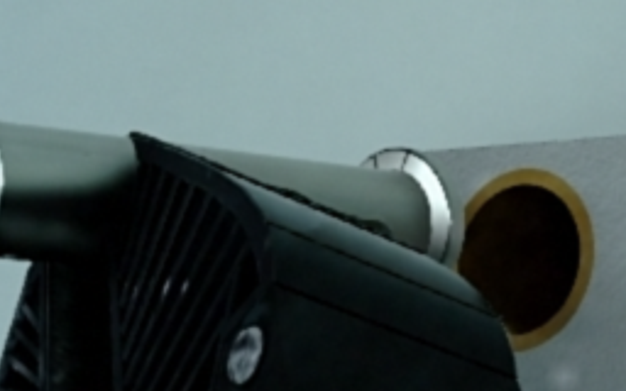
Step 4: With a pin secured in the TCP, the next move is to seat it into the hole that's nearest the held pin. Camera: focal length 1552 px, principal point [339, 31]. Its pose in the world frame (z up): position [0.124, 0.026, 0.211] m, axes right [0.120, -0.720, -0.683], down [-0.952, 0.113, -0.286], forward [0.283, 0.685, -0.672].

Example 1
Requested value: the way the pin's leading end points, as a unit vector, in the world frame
[0.14, -0.01, -0.99]
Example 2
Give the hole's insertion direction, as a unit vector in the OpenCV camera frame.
[0.68, 0.29, 0.67]
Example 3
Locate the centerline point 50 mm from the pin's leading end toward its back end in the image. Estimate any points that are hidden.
[78, 197]
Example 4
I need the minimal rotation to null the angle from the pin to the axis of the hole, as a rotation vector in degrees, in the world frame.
[0, 8, 0]
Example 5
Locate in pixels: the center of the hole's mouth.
[517, 258]
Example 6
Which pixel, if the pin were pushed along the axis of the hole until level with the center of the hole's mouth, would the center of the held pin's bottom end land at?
[518, 261]
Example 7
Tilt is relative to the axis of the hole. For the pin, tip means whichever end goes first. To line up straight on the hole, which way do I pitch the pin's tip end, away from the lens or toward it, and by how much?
Toward the lens, 2°
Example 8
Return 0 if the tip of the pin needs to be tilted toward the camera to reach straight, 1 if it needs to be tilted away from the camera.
0
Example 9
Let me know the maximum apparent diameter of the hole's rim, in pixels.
153 px
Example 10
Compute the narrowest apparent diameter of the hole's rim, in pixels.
119 px
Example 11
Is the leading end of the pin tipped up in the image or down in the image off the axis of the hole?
Up
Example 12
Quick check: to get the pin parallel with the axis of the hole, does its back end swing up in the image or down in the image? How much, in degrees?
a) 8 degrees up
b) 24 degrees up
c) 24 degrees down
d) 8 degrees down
a
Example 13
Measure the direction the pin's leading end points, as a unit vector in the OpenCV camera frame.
[0.70, 0.15, 0.70]
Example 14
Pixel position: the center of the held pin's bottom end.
[406, 226]
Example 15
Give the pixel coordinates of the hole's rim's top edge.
[538, 185]
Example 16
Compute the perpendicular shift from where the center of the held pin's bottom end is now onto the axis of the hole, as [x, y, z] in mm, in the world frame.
[0.3, 0.3, 0.0]
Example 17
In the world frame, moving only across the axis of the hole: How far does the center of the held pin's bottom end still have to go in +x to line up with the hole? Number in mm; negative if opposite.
0.3
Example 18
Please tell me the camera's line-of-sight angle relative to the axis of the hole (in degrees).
39 degrees
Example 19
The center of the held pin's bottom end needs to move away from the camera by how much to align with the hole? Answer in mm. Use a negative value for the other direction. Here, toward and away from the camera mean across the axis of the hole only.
0.4
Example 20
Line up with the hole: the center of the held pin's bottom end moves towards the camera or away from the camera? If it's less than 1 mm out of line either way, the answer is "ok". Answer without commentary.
ok
